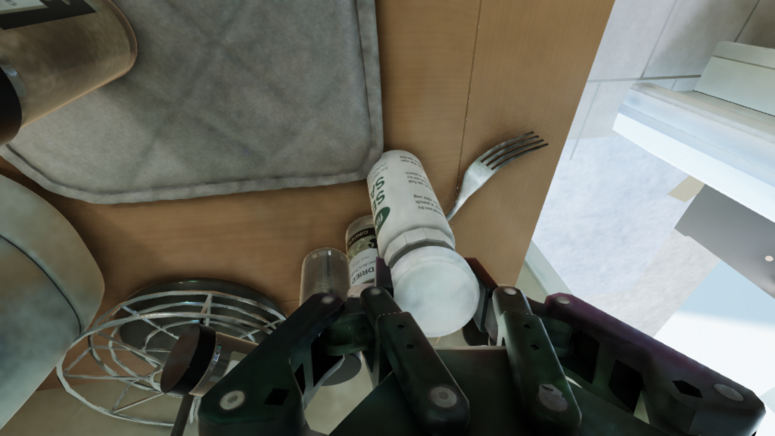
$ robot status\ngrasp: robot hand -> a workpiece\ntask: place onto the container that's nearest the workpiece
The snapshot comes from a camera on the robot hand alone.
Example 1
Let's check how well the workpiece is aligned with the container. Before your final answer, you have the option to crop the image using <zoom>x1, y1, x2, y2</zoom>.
<zoom>340, 170, 510, 340</zoom>
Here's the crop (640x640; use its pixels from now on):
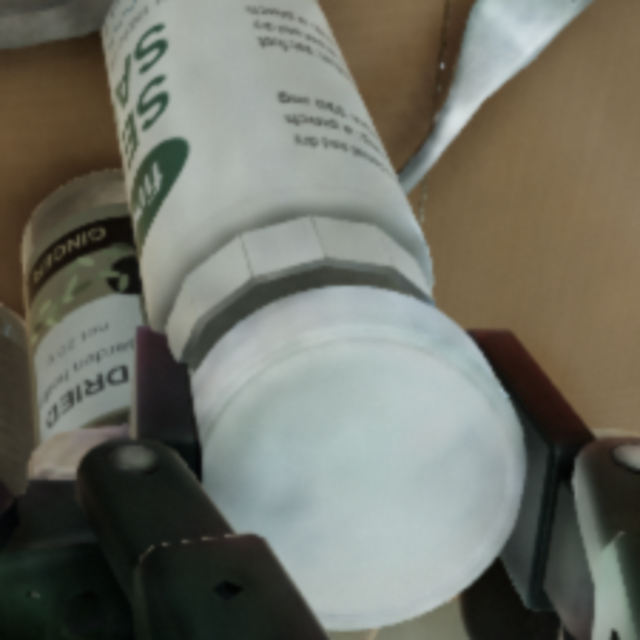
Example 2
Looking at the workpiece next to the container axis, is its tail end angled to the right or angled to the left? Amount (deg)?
0°
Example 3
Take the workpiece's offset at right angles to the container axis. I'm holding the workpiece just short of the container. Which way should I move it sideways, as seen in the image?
Left.
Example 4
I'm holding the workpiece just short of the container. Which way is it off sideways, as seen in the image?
Right.
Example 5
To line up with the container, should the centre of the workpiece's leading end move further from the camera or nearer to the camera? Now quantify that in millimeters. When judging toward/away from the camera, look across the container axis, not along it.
4 mm nearer
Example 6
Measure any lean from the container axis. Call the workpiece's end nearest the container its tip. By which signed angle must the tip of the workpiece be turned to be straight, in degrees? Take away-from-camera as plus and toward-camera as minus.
-21°
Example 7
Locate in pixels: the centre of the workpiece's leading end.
x=340, y=434
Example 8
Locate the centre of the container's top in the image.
x=310, y=359
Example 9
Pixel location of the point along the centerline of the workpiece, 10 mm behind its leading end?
x=353, y=477
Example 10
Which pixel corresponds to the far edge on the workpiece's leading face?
x=382, y=566
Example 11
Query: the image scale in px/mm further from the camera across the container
5.1
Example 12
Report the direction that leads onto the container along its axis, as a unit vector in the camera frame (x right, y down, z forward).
[-0.15, -0.61, 0.78]
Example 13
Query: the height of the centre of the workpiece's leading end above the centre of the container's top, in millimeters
10
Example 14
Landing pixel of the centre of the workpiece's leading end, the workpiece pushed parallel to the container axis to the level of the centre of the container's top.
x=321, y=378
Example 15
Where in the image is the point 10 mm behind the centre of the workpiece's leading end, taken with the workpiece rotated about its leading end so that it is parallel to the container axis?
x=361, y=499
